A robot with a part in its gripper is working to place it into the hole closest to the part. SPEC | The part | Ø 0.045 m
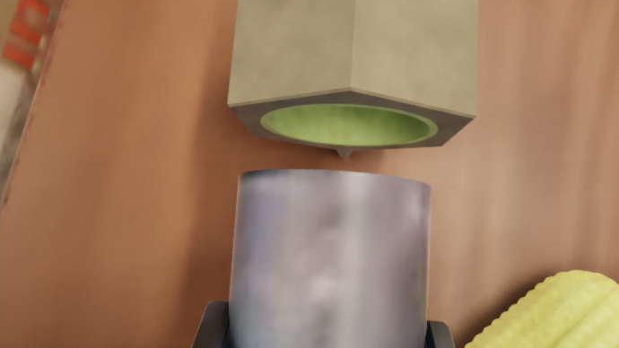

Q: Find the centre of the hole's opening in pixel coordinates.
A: x=346, y=128
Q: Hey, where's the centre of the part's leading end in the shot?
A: x=333, y=183
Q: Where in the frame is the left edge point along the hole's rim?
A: x=268, y=124
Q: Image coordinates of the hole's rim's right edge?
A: x=428, y=133
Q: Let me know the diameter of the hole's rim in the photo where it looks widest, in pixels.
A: 162 px
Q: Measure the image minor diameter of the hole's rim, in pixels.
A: 38 px
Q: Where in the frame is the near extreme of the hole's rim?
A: x=349, y=106
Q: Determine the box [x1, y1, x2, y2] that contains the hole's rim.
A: [267, 106, 430, 145]
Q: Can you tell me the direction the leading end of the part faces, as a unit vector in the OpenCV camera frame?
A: [0.07, -0.98, 0.17]
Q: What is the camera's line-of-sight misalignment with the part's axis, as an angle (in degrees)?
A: 83 deg
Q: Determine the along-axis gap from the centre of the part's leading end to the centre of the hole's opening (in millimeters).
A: 18 mm
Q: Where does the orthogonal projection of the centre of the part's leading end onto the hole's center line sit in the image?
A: x=343, y=192
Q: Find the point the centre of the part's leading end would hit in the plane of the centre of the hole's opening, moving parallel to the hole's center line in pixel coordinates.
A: x=337, y=108
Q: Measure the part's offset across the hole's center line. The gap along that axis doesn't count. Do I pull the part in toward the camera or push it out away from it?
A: Push it out away from the camera, 21 mm.
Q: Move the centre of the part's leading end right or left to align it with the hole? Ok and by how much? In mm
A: Right, 3 mm
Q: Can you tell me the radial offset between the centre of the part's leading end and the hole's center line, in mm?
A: 21 mm
